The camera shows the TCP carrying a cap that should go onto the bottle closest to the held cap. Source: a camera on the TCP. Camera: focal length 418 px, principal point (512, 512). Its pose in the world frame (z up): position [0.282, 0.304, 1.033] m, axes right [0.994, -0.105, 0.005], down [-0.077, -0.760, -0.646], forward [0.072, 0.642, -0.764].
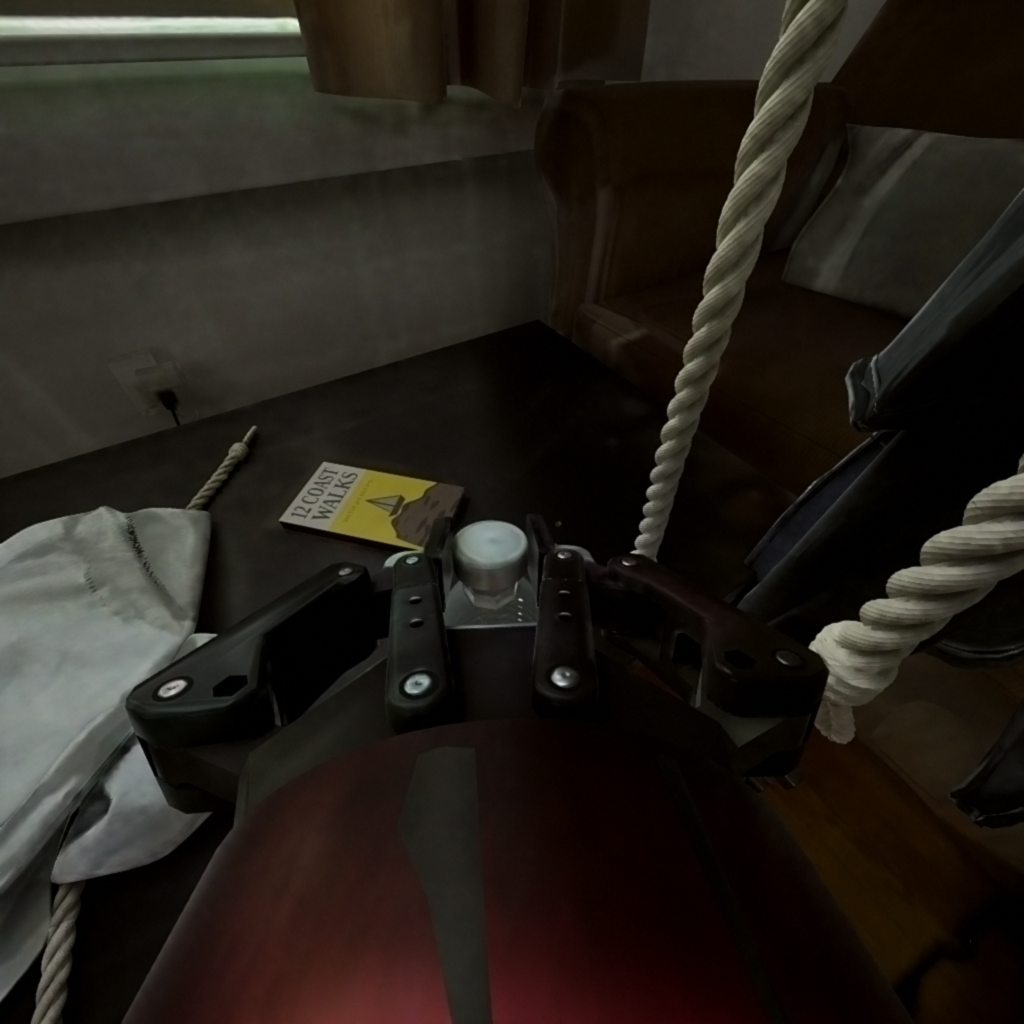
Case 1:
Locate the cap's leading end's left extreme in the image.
(453, 566)

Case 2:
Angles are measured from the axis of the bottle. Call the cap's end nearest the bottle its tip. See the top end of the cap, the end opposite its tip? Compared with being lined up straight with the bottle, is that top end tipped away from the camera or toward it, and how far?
Away from the camera, 16 degrees.

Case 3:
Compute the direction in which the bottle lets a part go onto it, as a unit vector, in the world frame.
[0.00, 0.00, -1.00]

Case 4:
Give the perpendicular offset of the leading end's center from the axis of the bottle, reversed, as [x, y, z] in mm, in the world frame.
[-0.3, 3.2, 0.0]

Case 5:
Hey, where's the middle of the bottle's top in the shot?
(490, 575)

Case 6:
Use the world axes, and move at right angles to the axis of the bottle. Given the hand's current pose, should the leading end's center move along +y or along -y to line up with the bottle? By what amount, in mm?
3.2 mm +y

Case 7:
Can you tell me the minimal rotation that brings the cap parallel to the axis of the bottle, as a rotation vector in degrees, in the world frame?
[16, -1, 0]

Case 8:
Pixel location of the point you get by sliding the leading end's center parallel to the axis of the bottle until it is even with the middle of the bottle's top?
(491, 581)

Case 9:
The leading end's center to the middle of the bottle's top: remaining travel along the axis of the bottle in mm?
13.1 mm

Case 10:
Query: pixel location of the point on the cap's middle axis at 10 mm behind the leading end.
(489, 544)

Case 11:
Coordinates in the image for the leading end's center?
(490, 564)

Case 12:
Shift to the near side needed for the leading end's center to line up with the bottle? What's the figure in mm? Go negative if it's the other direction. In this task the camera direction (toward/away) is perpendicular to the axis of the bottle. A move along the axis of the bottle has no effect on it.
-3.2
